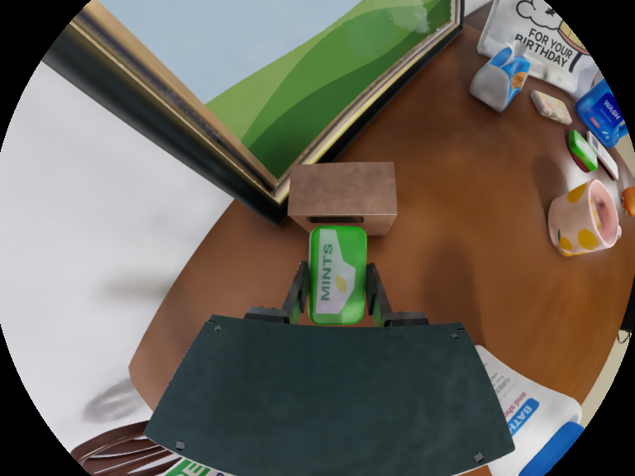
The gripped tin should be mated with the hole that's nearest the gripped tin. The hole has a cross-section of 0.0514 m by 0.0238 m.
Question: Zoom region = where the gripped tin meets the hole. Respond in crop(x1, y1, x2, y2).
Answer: crop(240, 190, 440, 390)
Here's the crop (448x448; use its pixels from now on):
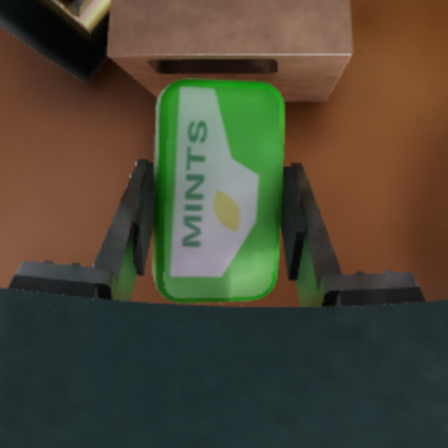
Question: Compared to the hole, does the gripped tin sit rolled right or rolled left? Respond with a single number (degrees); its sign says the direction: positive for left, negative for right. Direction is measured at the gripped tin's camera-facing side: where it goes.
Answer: -18
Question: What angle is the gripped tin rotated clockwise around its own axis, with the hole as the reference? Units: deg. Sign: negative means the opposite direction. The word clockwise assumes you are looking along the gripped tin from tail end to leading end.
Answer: 18
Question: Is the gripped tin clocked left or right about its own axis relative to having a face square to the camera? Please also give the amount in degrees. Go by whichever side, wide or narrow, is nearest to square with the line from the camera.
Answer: 12° right
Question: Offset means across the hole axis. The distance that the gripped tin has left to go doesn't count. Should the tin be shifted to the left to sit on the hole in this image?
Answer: Yes
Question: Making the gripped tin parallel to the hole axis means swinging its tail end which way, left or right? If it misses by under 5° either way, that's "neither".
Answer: neither
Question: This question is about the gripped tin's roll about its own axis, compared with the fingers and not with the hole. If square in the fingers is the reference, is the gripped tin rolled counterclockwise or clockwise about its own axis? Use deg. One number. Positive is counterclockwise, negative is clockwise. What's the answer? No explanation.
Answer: -12
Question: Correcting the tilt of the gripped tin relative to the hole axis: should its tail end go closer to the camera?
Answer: Yes
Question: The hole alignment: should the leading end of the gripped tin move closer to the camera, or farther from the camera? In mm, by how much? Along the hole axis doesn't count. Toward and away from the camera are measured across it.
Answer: Can't tell exactly from this view: somewhere between 3.0 mm closer and 11.0 mm farther. A closer look or another angle would help.
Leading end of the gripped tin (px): (220, 81)
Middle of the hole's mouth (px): (213, 66)
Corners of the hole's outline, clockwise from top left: (144, 59), (277, 58), (277, 73), (158, 73)
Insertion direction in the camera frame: [0.04, -0.99, 0.16]
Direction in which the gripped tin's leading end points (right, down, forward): [0.03, -1.00, 0.04]
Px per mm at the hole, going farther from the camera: 0.6
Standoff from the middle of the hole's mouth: 6.3 mm
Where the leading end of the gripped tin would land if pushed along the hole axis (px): (220, 66)
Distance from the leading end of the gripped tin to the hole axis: 3.0 mm
